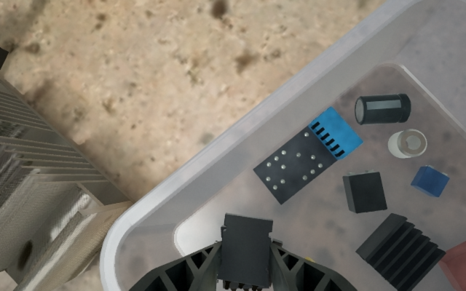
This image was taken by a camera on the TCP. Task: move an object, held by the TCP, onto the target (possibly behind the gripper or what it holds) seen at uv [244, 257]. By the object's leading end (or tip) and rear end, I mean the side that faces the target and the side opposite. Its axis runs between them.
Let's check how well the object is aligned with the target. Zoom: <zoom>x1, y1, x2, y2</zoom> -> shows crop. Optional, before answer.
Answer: <zoom>180, 131, 340, 291</zoom>
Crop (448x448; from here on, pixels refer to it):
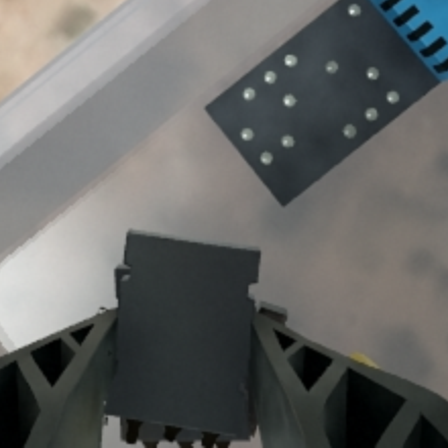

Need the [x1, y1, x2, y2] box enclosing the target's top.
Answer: [113, 265, 250, 442]

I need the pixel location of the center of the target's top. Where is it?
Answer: (180,353)

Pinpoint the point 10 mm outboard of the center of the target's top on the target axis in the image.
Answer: (175,375)

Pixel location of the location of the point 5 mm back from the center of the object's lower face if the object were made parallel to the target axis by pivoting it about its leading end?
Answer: (181,333)

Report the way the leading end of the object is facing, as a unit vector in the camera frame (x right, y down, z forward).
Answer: [0.08, 0.12, 0.99]

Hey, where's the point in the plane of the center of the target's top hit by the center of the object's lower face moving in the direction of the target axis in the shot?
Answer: (185,319)

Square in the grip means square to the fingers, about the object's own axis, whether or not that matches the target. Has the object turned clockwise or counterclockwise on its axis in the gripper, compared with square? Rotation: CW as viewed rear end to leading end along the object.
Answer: clockwise

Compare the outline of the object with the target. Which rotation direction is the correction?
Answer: Counterclockwise

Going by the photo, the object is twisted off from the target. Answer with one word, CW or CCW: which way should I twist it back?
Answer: CCW

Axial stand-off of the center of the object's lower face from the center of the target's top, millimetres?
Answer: 3.2 mm

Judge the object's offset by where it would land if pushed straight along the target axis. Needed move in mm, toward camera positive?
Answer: -5.1 mm

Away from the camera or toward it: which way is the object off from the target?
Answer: toward

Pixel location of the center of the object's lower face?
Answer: (183,324)
